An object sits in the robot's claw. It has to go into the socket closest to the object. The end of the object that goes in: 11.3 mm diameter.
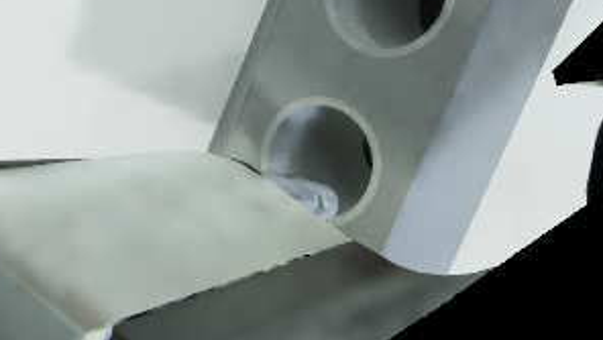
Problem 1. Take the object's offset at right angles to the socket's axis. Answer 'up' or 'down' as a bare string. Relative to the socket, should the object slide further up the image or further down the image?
up

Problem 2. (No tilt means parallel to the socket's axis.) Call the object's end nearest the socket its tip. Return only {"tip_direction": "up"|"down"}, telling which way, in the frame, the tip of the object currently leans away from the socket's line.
{"tip_direction": "down"}

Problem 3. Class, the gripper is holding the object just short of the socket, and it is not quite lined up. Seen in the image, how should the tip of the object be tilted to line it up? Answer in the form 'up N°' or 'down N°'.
up 4.9°

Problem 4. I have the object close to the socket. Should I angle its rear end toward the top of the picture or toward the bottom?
Bottom
